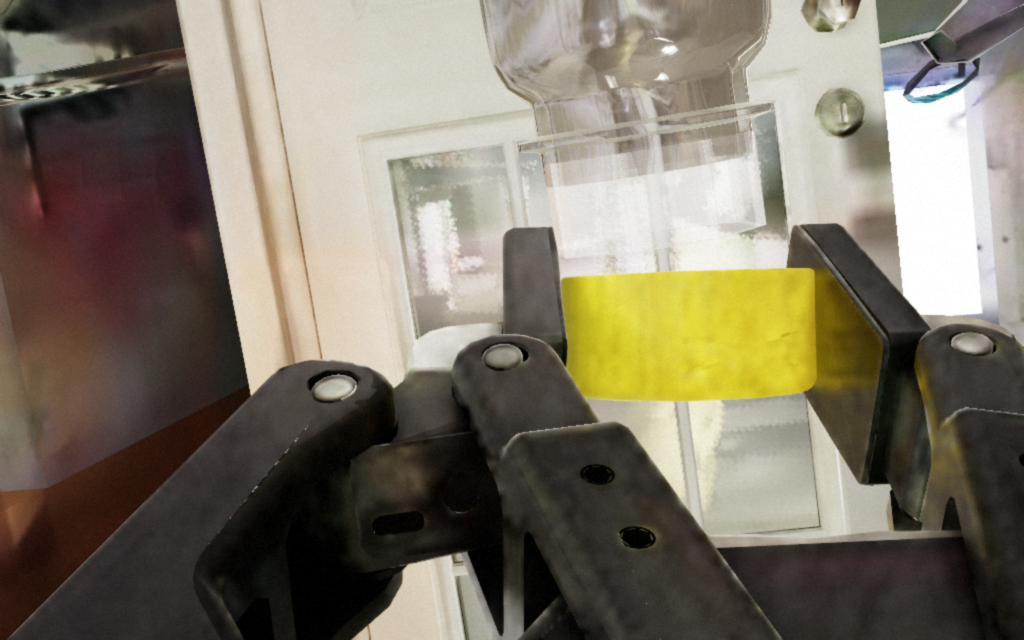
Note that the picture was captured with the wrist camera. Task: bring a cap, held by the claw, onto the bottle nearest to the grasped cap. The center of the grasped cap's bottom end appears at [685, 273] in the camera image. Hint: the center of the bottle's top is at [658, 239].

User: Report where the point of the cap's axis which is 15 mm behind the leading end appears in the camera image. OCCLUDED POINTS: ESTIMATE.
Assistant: [689, 382]

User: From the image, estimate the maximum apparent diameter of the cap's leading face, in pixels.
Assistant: 253 px

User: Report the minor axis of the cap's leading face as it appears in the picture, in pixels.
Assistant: 6 px

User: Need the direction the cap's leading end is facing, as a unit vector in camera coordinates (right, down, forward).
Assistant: [-0.03, -1.00, -0.02]

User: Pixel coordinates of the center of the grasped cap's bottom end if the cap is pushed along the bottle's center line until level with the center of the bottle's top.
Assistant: [680, 236]

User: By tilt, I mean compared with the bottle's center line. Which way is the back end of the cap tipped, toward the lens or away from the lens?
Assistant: Toward the lens

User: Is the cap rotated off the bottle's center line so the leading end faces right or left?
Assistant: Right
